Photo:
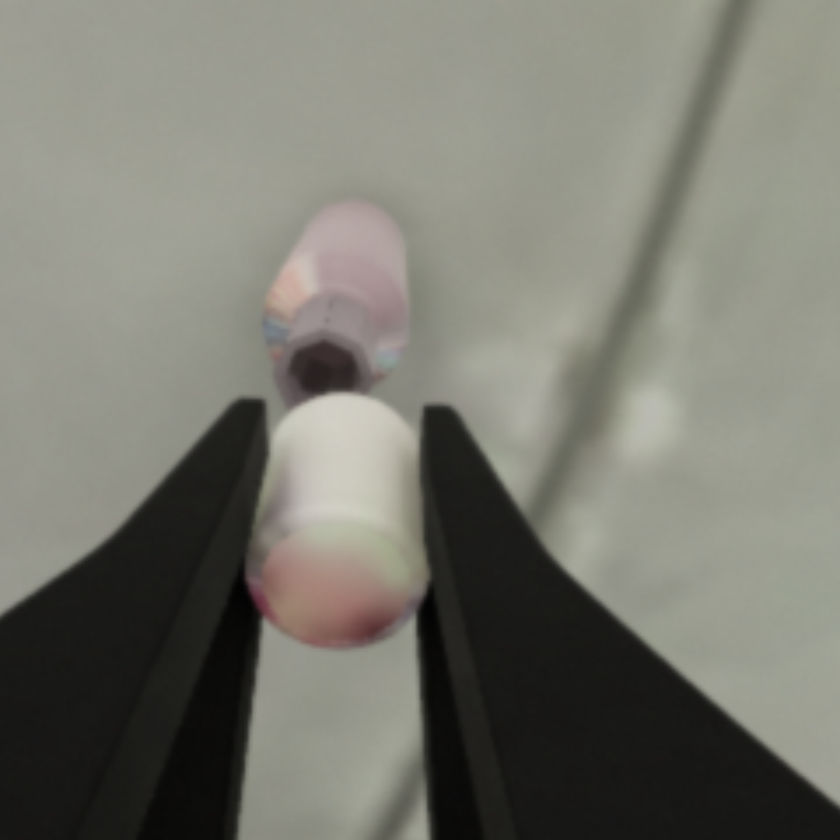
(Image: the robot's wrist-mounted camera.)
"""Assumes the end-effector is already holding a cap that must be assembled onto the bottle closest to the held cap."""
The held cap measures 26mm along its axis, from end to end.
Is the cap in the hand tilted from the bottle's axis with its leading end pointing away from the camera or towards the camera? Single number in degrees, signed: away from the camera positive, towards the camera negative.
-7.3
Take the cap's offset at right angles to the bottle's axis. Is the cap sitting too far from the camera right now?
Yes
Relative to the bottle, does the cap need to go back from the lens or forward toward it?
Forward toward the lens, 4.1 mm.
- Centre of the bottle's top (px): (323, 377)
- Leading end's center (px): (344, 455)
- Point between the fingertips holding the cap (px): (344, 445)
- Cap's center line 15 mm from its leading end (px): (340, 524)
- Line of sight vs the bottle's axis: 16.4°
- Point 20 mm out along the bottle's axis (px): (312, 428)
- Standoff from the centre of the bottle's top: 15.7 mm
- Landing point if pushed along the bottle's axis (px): (350, 413)
